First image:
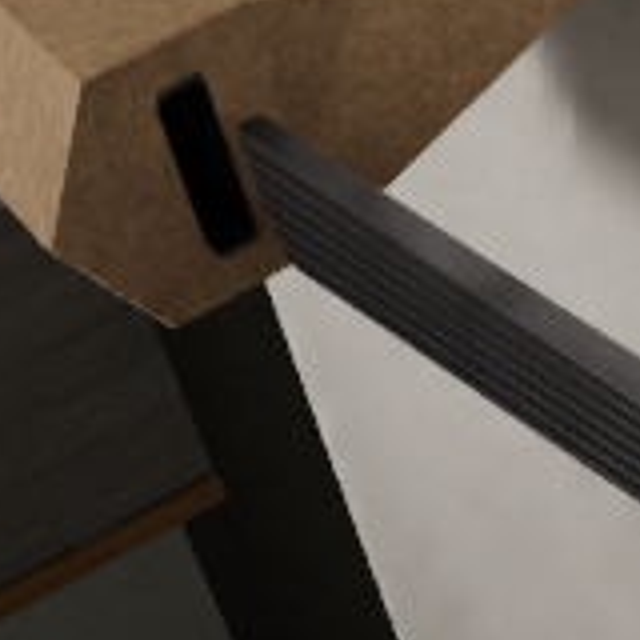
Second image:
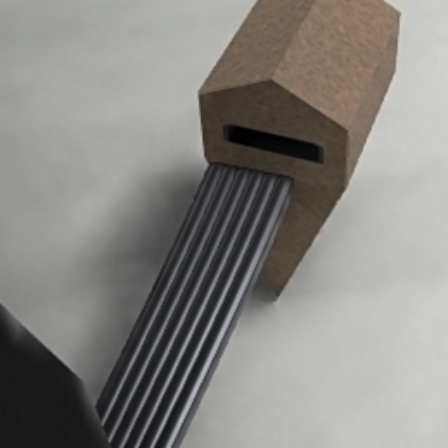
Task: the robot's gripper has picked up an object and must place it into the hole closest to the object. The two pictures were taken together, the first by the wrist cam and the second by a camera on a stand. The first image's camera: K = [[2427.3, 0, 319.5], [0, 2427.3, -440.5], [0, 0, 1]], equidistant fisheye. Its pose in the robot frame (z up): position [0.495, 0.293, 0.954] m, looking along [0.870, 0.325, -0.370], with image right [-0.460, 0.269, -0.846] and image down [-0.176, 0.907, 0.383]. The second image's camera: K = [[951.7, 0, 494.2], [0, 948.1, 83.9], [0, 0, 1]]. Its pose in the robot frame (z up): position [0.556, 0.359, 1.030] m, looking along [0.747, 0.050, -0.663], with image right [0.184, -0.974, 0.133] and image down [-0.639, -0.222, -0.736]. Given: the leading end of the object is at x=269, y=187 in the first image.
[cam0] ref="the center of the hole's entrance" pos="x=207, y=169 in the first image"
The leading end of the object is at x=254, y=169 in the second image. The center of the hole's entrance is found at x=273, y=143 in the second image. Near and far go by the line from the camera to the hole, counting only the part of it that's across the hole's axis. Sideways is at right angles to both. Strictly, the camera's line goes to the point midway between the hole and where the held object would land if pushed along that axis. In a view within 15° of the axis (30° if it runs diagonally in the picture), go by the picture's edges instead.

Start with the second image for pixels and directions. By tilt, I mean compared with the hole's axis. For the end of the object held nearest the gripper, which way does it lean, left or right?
right
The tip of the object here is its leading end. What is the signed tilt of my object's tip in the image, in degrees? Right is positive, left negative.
-2°
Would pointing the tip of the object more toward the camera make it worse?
Yes
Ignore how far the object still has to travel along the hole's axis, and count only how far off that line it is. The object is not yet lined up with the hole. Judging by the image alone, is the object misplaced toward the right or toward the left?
Toward the left
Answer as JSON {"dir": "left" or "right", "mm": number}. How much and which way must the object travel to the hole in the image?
{"dir": "right", "mm": 0.8}
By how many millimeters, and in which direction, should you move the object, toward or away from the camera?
4.0 mm toward the camera
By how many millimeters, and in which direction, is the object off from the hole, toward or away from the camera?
4.0 mm away from the camera
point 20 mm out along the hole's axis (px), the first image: x=314, y=267
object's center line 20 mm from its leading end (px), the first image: x=396, y=274
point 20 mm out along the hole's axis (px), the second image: x=228, y=228
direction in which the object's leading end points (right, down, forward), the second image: [0.17, -0.69, 0.70]
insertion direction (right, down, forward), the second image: [0.18, -0.64, 0.75]
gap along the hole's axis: 3.9 mm
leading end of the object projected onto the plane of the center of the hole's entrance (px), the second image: x=262, y=154
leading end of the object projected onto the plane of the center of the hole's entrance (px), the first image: x=249, y=170
